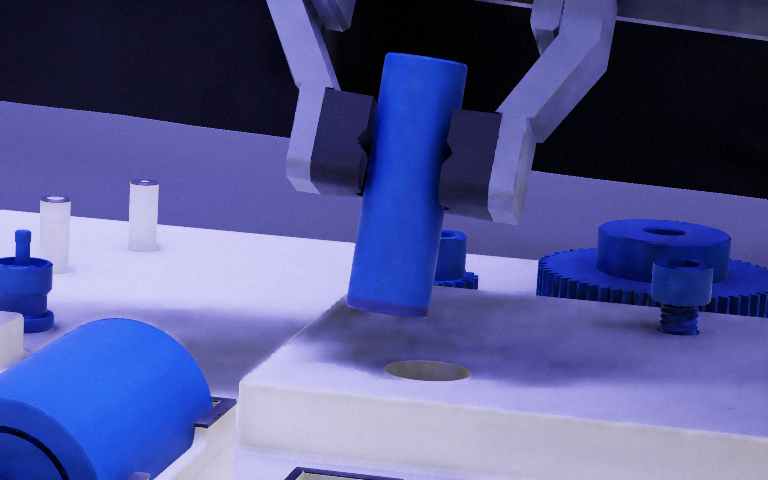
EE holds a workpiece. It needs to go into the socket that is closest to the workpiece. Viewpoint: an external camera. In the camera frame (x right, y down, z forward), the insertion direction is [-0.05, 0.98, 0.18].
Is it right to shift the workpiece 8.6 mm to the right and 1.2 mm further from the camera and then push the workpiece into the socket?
Not yet. Swing the workpiece's top 5 degrees to the left and 9 degrees nearer to the camera, pivoting on its lower end. Then make that move, and slide it straight in.
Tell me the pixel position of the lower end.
(386, 312)
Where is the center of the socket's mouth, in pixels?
(427, 370)
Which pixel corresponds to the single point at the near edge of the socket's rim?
(427, 380)
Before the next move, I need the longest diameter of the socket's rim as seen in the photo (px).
85
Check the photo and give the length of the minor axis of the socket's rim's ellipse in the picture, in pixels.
20
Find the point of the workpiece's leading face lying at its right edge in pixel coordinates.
(428, 319)
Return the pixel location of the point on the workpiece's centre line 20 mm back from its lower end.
(402, 210)
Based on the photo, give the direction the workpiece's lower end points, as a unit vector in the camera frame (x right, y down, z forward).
[-0.15, 0.99, 0.03]
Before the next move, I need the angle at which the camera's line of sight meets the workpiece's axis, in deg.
87
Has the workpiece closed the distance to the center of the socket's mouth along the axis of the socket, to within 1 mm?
No
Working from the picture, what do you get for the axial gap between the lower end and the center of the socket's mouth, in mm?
11.3
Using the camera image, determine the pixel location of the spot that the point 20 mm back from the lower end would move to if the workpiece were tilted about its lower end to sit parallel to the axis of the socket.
(392, 211)
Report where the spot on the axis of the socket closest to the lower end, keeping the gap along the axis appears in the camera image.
(431, 314)
